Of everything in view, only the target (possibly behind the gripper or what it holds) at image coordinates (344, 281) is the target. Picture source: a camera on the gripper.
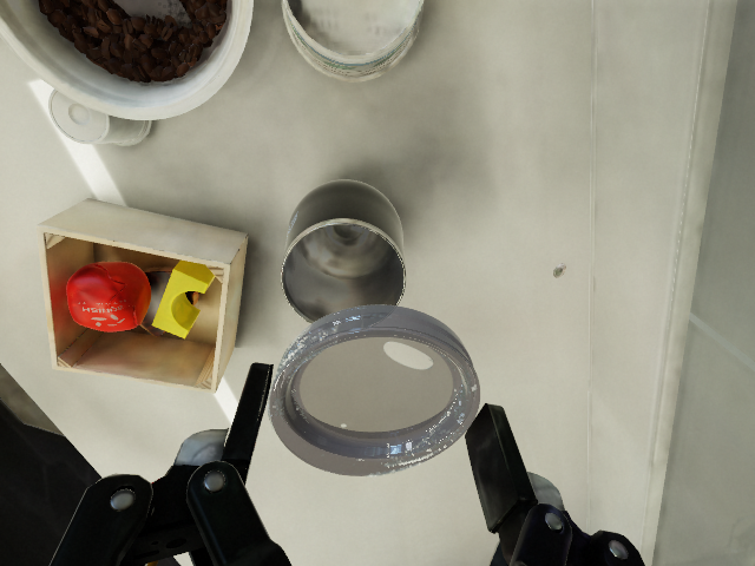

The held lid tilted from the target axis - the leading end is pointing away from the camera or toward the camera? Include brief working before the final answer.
Leading end at (374, 376)
10 mm back along its center line: (375, 397)
If it were straight, that would be at (376, 395)
The difference has a component of 2.1 px away from the camera
At about 2.0 px/mm, that's 2.1 / 2.0 = 1.0 mm
Its tail end leans asin(1.0 / 10) = 6° that way, so its leading end points toward the camera
Answer: toward
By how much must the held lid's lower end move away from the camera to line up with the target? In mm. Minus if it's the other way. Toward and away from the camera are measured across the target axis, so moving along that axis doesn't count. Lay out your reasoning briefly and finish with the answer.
Leading end at (374, 376), target at (344, 281)
Gap along the axis ≈ 105.6 mm
Pushed straight in, it lands at (367, 260)
Its miss has a component of 21.0 px toward the camera
Scale that way ≈ 1.42 px/mm
Offset = 21.0 / 1.42 = 14.8 mm
Answer: 14.8
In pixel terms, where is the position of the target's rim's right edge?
(404, 281)
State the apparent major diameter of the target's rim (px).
120 px
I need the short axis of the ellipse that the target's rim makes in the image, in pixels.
105 px
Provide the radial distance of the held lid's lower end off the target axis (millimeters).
20.7 mm
